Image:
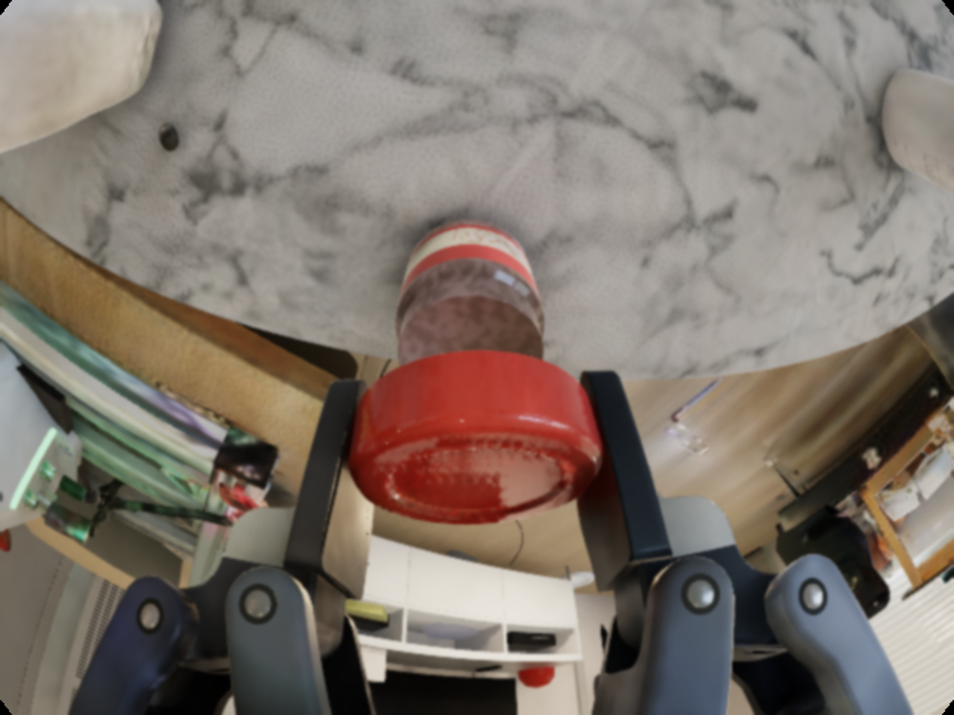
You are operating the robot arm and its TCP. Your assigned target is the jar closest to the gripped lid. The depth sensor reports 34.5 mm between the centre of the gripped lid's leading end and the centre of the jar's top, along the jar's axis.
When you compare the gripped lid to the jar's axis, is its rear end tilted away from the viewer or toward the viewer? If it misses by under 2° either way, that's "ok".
Away

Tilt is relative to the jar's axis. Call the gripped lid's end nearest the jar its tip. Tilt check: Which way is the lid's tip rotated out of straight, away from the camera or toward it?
The tip is rotated 10° toward the camera.

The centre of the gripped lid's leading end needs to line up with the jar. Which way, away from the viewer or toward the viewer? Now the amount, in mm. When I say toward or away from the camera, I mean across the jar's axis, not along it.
Away, 12 mm

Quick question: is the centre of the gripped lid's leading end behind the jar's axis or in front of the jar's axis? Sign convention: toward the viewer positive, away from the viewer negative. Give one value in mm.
12

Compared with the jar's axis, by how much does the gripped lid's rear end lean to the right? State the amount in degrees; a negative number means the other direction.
1

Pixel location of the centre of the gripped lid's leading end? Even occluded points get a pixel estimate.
(473, 426)

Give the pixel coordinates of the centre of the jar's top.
(470, 359)

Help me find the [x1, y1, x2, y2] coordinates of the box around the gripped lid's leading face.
[356, 349, 589, 474]

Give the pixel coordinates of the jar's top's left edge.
(397, 360)

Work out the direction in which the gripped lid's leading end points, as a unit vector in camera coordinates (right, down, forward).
[-0.04, -0.76, 0.65]

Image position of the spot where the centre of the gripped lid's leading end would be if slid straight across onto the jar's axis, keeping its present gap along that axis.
(472, 463)

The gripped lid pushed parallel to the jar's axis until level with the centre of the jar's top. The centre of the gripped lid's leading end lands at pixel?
(471, 322)
